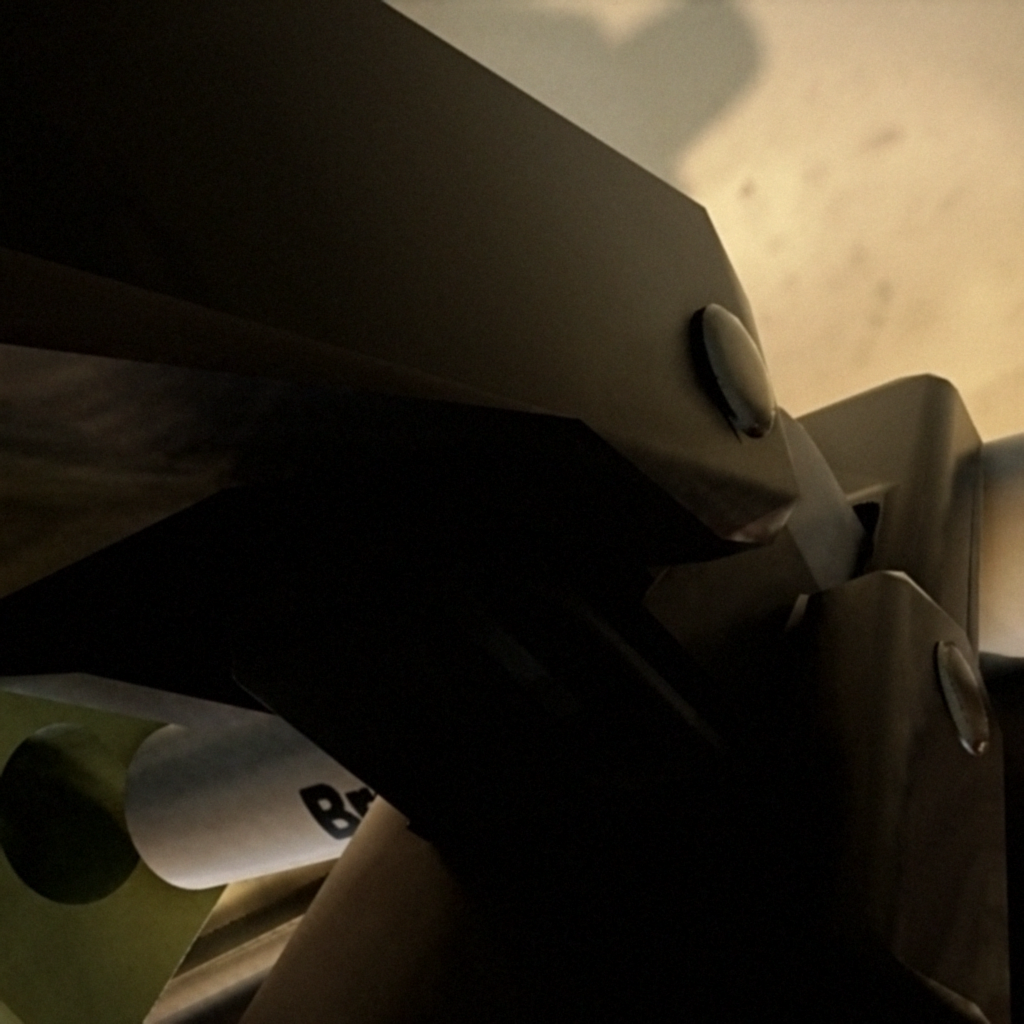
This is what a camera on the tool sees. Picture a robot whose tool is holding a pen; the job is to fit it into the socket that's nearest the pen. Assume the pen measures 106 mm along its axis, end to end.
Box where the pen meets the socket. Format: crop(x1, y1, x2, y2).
crop(0, 474, 550, 1024)
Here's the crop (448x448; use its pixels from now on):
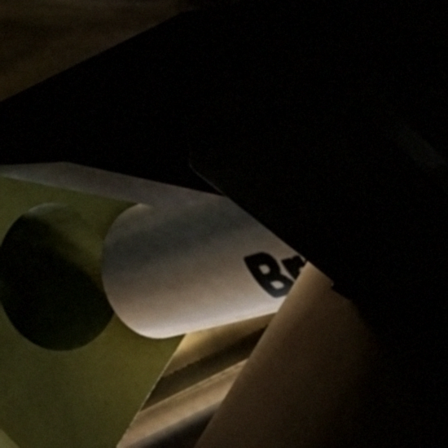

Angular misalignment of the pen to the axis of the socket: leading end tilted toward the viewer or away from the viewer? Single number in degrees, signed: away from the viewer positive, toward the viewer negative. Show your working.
If it were straight, the pen would be seen about 43° from end-on
It's seen about 42° from end-on
Its back end leans 43 - 42 = 1° toward the viewer, so its leading end points away from the viewer
So: +1

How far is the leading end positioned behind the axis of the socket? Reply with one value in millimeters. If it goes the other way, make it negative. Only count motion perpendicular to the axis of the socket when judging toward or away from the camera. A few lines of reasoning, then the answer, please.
Leading end at [156, 269], socket at [61, 275]
Gap along the axis ≈ 8.3 mm
Pushed straight in, it lands at [114, 281]
Its miss has a component of 49.7 px away from the viewer
Scale that way ≈ 6.13 px/mm
Offset = 49.7 / 6.13 = 8.1 mm
So: +8.1

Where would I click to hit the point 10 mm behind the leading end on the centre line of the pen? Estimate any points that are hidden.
[208, 253]

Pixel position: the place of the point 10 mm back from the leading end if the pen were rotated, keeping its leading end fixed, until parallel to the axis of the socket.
[209, 253]

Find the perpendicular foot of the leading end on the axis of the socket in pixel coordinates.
[103, 262]
